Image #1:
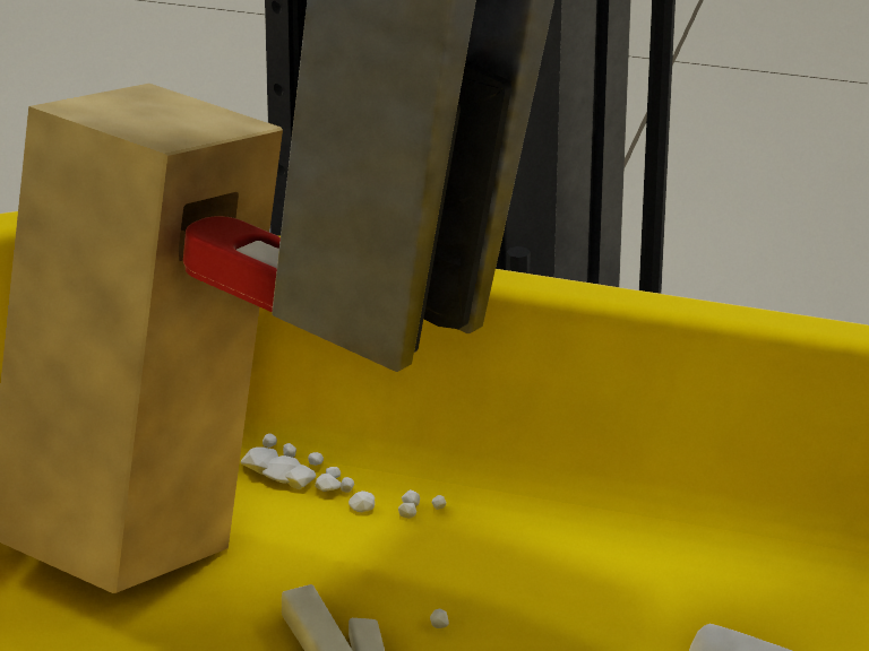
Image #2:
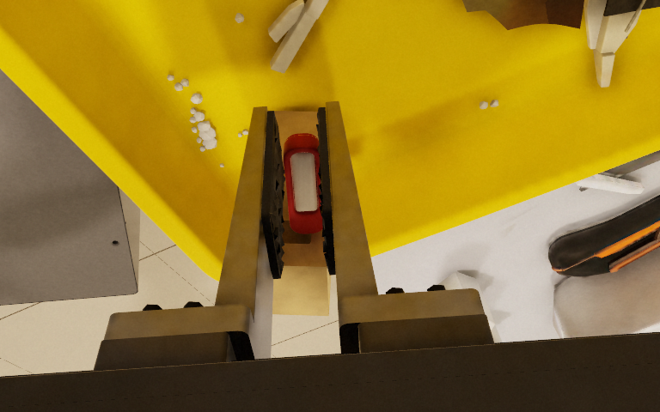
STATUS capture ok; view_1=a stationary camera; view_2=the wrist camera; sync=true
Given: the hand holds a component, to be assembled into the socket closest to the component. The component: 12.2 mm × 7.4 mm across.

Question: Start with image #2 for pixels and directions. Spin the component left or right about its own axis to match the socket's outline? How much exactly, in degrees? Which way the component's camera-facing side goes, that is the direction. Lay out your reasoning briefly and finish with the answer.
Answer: Across its leading end, its midline runs from [294, 227] to [321, 225]
Matched to the socket, that would run from [294, 226] to [321, 227]
So it's rolled about 7° right
=> 7 degrees left
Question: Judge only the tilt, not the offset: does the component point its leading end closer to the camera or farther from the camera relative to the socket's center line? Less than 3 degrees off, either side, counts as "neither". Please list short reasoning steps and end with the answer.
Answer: If it were straight, the component would be seen about 39° from end-on
It's seen about 43° from end-on
Its tail end leans 43 - 39 = 4° farther from the camera, so its leading end points closer to the camera
=> Closer
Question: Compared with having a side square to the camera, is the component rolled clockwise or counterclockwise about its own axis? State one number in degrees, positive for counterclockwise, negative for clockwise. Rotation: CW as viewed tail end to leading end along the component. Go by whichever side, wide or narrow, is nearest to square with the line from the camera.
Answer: -1
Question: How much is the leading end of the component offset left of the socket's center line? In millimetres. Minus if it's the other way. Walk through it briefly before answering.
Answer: Leading end at [308, 226], socket at [290, 231]
Gap along the axis ≈ 2.4 mm
Pushed straight in, it lands at [308, 231]
Its miss has a component of 18.5 px right
Scale that way ≈ 2.87 px/mm
Offset = 18.5 / 2.87 = 6.4 mm
=> -6.4
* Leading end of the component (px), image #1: [194, 239]
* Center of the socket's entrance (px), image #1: [208, 226]
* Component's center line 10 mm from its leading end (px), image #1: [240, 259]
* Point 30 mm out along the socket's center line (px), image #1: [348, 276]
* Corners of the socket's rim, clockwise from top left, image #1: [183, 204], [239, 190], [232, 247], [176, 262]
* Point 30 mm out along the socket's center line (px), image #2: [283, 171]
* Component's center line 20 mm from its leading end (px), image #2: [305, 184]
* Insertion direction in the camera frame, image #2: [0.02, 0.66, 0.75]
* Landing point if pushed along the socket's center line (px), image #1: [184, 235]
